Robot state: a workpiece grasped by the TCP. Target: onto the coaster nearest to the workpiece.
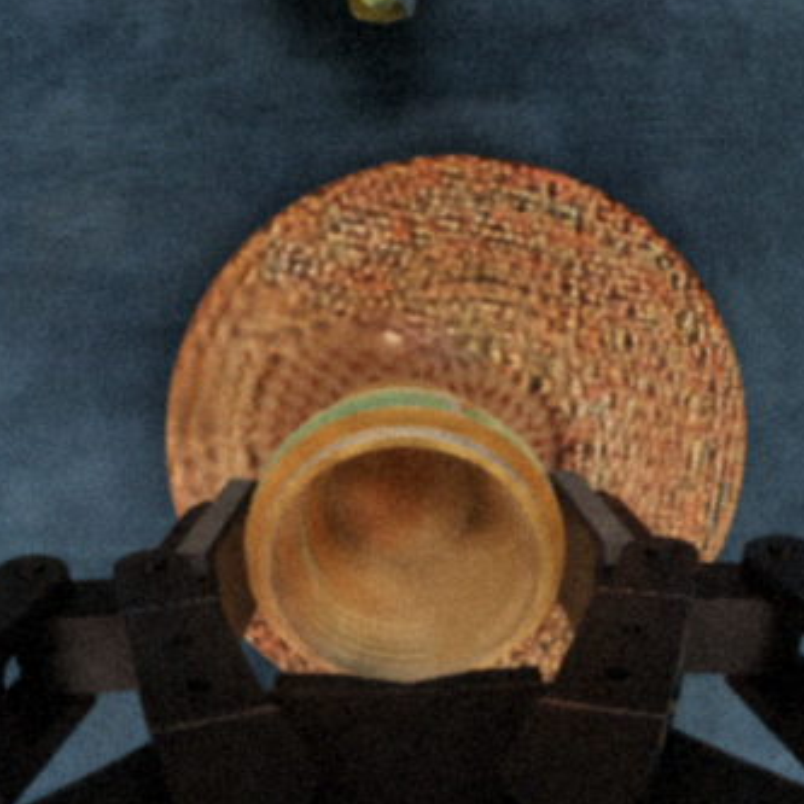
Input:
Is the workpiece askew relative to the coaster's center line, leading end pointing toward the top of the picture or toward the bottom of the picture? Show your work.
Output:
Leading end at (402, 475)
50 mm back along its center line: (405, 570)
If it were straight, that would be at (405, 542)
The difference has a component of 28.8 px toward the bottom of the picture
At about 5.29 px/mm, that's 28.8 / 5.29 = 5.4 mm
Its rear end leans asin(5.4 / 50) = 6° that way, so its leading end points toward the top of the picture
Final answer: up
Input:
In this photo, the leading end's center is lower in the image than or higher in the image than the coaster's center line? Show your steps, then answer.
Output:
Leading end at (402, 475), coaster at (459, 462)
Gap along the axis ≈ 9.7 mm
Pushed straight on, it lands at (402, 466)
Its miss has a component of 4.0 px toward the bottom of the picture
Scale that way ≈ 3.84 px/mm
Offset = 4.0 / 3.84 = 1.0 mm
Final answer: lower
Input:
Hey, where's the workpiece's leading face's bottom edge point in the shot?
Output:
(403, 564)
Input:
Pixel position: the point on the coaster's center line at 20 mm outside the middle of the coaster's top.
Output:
(466, 481)
